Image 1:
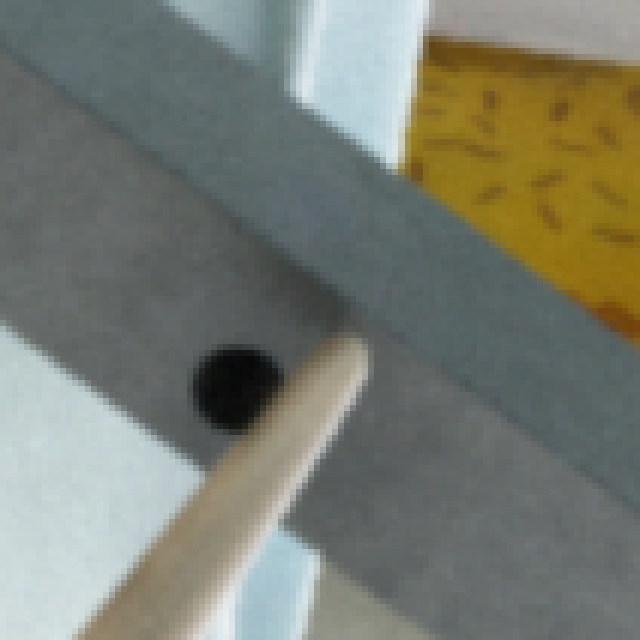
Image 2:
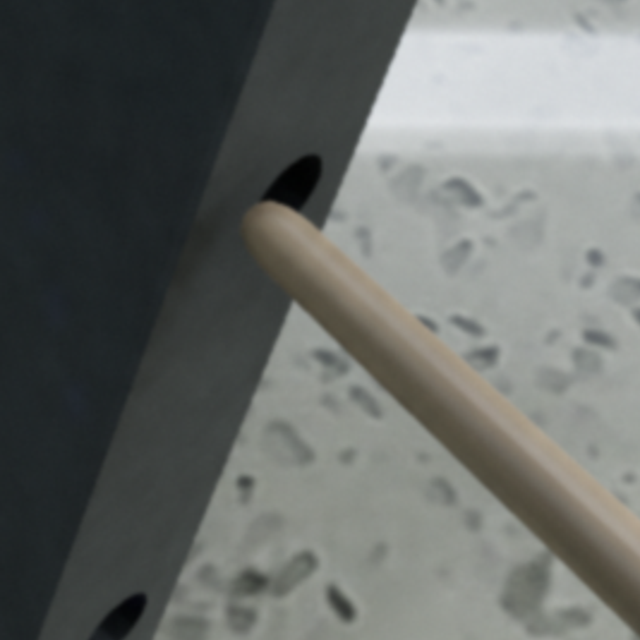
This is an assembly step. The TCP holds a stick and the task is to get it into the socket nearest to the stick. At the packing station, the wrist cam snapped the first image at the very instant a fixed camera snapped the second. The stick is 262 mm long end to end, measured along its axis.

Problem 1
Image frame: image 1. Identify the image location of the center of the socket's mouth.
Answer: x=239, y=390
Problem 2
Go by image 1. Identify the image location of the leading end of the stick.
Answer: x=347, y=353
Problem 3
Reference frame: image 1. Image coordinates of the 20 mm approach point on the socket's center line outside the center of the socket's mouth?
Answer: x=197, y=500
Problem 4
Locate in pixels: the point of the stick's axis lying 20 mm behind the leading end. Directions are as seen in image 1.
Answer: x=281, y=445
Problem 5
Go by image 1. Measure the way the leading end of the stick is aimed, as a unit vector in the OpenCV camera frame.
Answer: [0.20, -0.20, 0.96]
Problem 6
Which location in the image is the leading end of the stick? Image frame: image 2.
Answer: x=250, y=212
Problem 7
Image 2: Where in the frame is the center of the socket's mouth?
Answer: x=286, y=196
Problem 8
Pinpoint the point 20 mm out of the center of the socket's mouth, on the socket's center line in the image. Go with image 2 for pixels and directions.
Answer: x=546, y=408
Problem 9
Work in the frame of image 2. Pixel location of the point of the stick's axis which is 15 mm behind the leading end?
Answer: x=446, y=396
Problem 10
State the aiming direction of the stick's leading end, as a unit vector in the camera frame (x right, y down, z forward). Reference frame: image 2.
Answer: [-0.73, -0.66, 0.18]
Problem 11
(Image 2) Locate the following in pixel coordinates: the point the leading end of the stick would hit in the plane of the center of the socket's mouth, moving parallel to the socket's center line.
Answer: x=224, y=191
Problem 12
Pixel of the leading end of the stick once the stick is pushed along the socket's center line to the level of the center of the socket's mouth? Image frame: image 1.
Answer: x=350, y=343
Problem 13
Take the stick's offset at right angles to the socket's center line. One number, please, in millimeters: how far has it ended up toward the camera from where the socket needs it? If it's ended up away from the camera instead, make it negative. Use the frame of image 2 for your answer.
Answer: +8 mm
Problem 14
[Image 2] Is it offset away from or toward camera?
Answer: Toward
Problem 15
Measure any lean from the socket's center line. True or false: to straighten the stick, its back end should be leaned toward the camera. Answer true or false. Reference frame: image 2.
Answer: true
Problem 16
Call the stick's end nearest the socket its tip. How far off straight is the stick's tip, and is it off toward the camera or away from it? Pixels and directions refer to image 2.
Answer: 5°, toward the camera
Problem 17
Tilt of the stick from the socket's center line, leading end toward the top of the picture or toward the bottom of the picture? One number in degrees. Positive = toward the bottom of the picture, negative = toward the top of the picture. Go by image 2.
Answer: -4
